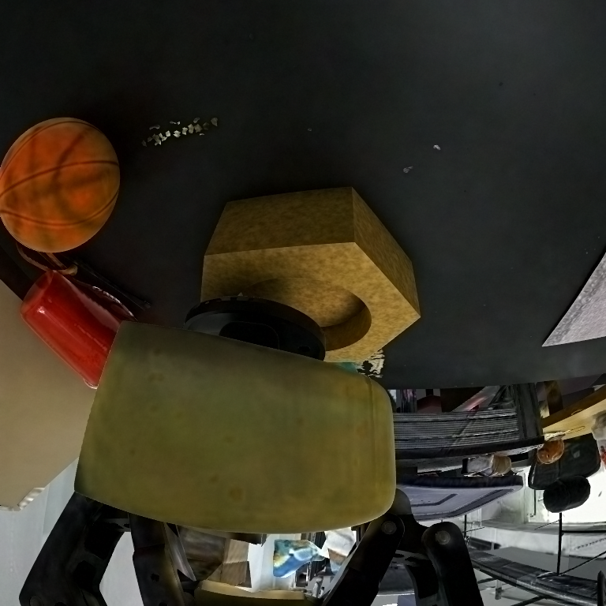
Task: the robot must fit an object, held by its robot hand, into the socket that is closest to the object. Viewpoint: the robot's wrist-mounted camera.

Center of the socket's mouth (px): (301, 322)
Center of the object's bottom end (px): (254, 337)
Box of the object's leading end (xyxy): [186, 295, 325, 365]
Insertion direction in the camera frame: [0.09, -0.82, 0.56]
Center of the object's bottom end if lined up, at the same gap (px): (298, 344)
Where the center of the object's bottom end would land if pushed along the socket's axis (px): (258, 315)
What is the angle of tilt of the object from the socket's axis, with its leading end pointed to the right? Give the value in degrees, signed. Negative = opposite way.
-1
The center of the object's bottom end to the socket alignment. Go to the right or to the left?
Right
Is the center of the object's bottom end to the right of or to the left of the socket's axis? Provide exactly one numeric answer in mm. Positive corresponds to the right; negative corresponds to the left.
-21.9
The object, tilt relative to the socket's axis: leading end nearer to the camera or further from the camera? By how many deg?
Further, 1 degree
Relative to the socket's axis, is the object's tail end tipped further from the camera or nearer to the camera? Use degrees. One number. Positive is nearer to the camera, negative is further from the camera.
+1
